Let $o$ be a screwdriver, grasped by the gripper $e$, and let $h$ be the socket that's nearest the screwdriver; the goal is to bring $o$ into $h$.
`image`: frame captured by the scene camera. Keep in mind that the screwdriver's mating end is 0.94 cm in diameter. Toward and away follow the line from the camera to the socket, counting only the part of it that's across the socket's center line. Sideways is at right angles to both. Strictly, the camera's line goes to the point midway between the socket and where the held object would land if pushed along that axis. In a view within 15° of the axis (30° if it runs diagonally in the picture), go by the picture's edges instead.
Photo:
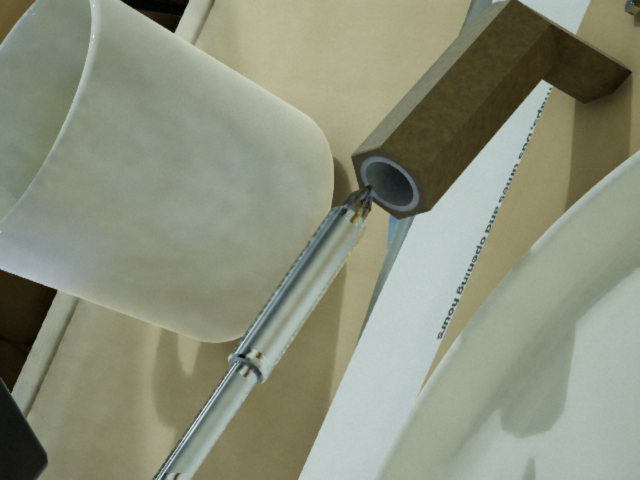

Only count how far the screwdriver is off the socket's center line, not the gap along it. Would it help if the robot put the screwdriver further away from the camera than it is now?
Yes
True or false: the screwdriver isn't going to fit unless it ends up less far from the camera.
False
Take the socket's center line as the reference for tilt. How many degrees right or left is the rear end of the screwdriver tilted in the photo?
6° right.
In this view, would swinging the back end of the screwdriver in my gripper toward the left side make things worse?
No
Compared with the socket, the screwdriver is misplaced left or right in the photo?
Left
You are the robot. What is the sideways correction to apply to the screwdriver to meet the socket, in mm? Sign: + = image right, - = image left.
+2.7 mm
